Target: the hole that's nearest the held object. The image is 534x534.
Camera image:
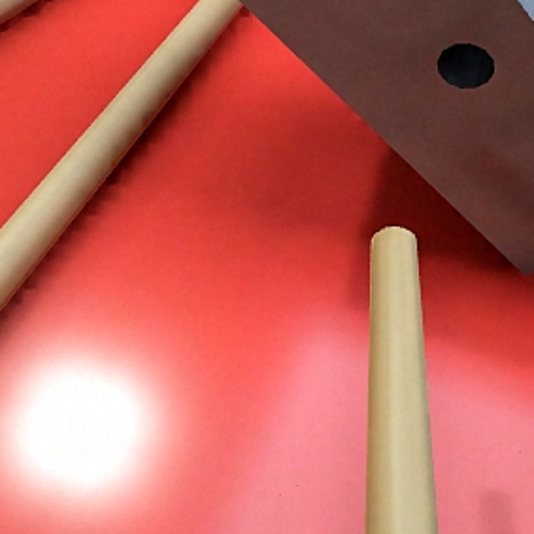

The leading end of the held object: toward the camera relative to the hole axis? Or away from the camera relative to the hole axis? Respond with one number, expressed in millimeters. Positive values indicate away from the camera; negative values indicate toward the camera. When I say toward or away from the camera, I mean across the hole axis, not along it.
-0.1
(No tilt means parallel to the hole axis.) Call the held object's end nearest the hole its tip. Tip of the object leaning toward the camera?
No
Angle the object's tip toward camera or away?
toward
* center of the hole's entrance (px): (465, 66)
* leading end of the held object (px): (393, 236)
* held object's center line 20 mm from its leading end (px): (399, 447)
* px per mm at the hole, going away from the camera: 7.0
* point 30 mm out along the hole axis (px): (419, 292)
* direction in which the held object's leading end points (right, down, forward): [0.01, -0.82, 0.57]
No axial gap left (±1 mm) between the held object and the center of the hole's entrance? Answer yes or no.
no
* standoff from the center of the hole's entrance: 24.8 mm
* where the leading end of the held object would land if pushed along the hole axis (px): (436, 60)
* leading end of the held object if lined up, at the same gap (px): (428, 245)
